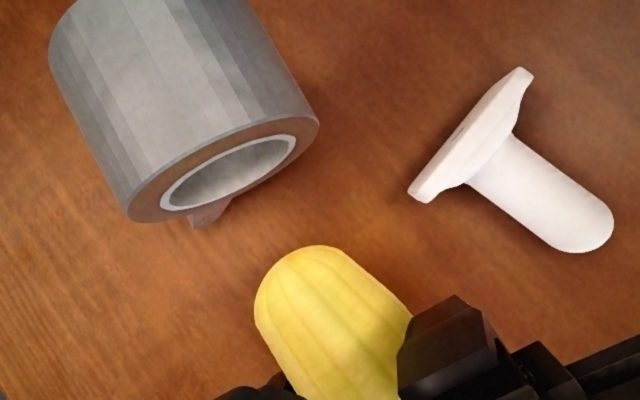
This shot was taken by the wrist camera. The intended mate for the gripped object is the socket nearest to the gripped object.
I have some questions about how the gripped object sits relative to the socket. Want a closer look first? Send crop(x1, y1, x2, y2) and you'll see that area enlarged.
crop(110, 40, 470, 400)
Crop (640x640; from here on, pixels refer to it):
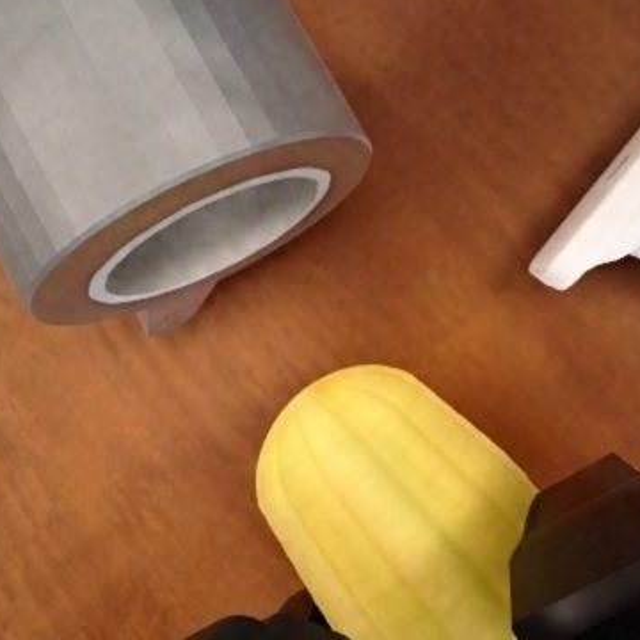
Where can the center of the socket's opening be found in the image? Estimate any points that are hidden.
[218, 239]
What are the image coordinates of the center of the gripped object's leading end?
[302, 391]
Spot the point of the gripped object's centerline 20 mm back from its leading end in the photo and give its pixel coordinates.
[387, 496]
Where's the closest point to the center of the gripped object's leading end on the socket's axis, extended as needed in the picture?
[302, 391]
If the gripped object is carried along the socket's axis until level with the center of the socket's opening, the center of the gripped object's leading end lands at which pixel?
[218, 238]
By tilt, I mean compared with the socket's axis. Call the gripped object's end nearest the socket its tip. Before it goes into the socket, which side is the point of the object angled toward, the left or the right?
It's angled toward the left.
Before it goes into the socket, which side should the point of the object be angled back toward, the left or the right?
It should be angled back toward the right.
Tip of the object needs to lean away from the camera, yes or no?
Yes
